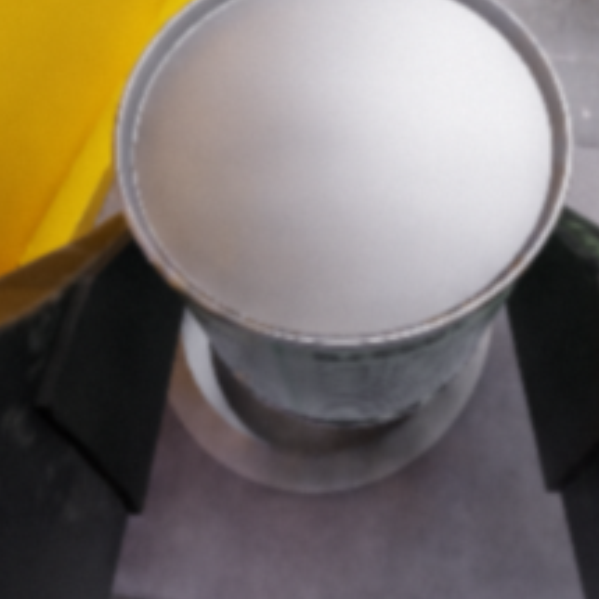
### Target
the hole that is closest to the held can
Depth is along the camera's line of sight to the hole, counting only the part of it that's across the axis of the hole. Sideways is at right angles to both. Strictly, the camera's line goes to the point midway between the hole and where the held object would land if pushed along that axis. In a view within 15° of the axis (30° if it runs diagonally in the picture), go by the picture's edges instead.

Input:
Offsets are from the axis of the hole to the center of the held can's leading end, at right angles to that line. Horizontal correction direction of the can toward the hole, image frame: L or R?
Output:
L

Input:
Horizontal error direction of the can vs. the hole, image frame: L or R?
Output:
R

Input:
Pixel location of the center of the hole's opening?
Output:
[320, 290]

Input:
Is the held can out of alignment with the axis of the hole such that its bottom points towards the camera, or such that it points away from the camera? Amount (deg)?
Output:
0°

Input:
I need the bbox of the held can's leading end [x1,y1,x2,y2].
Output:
[199, 138, 492, 426]

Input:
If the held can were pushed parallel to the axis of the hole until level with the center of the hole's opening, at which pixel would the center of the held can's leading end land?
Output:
[353, 286]

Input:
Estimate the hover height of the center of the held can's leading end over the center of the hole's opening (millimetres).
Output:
18

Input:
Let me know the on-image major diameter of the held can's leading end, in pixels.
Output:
293

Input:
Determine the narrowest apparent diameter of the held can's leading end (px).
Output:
288

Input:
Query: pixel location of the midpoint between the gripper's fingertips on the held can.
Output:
[345, 171]

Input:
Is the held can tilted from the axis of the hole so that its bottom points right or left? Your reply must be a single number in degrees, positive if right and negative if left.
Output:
-6

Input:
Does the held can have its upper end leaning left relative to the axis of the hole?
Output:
no

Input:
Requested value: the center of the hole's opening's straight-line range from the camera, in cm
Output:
17.4 cm

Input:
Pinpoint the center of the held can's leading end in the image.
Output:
[346, 263]

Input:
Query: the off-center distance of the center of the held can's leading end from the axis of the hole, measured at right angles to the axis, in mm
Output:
8
